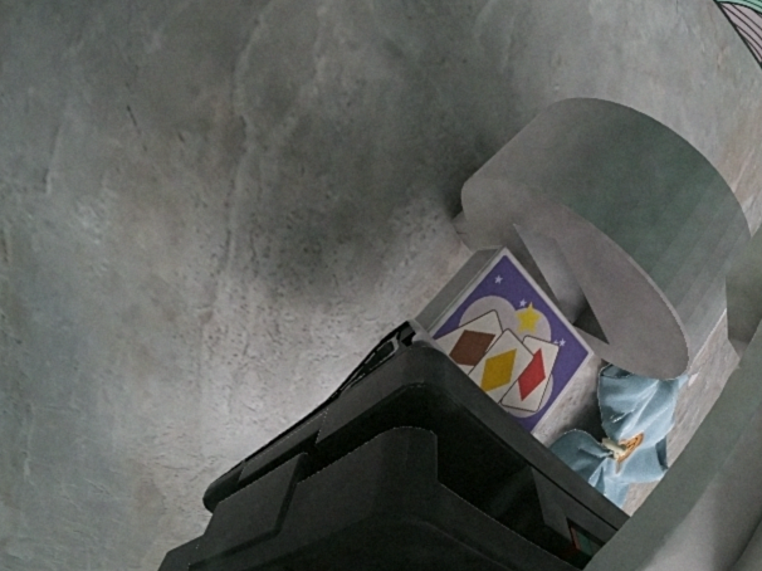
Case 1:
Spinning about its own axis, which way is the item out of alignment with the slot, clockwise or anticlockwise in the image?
It's out anticlockwise.

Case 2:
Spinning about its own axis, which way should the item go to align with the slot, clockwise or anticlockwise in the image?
It should go clockwise.

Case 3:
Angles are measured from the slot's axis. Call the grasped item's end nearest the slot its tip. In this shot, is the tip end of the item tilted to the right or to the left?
It's tilted to the left.

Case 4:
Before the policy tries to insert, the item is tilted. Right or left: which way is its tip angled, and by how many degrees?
Left, 4 degrees

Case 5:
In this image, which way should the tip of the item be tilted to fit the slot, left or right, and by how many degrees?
Right, 4 degrees

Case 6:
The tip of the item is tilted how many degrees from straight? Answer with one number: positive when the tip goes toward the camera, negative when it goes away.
-6°

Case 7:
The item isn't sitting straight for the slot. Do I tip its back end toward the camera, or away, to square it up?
Away

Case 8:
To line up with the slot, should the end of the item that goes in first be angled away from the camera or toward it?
toward

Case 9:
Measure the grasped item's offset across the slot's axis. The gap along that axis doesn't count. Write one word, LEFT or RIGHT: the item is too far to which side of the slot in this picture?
LEFT

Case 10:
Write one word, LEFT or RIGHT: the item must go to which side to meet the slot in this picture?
RIGHT

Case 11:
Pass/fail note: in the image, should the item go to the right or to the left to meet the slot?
To the right

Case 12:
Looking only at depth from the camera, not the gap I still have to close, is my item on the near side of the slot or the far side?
It's on the far side.

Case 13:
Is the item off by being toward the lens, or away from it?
Away from the lens, 14 mm.

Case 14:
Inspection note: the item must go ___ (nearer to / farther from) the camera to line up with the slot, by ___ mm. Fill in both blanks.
Nearer to, 14 mm
